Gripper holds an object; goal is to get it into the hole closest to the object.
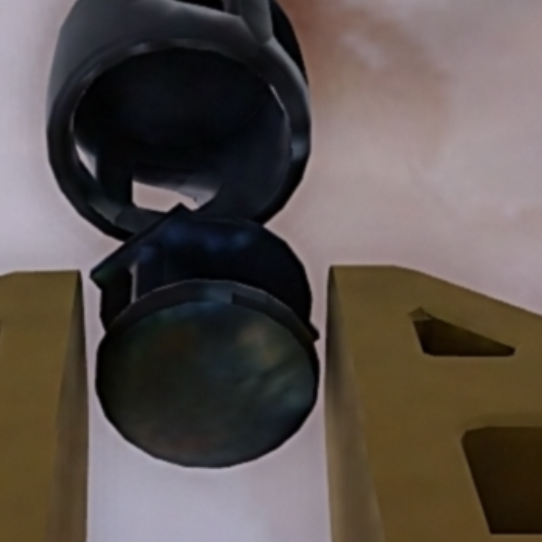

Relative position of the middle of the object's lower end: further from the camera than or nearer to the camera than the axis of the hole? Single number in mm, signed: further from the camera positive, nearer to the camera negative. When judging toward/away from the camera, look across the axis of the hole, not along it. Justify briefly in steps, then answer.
Leading end at (205, 297), hole at (179, 147)
Gap along the axis ≈ 0.8 mm
Pushed straight in, it lands at (205, 289)
Its miss has a component of 143.2 px further from the camera
Scale that way ≈ 13.62 px/mm
Offset = 143.2 / 13.62 = 10.5 mm
Answer: 10.5
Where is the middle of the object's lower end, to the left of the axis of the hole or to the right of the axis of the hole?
Right
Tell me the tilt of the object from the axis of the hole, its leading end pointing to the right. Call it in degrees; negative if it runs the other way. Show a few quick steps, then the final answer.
Leading end at (205, 297)
10 mm back along its center line: (208, 417)
If it were straight, that would be at (211, 414)
The difference has a component of 3.6 px to the left
At about 17.79 px/mm, that's 3.6 / 17.79 = 0.2 mm
Its back end leans asin(0.2 / 10) = 1° that way, so its leading end points to the right
Answer: 1
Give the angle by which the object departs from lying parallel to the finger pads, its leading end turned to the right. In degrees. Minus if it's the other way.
0
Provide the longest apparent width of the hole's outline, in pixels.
220
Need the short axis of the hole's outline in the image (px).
187
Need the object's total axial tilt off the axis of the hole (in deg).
2
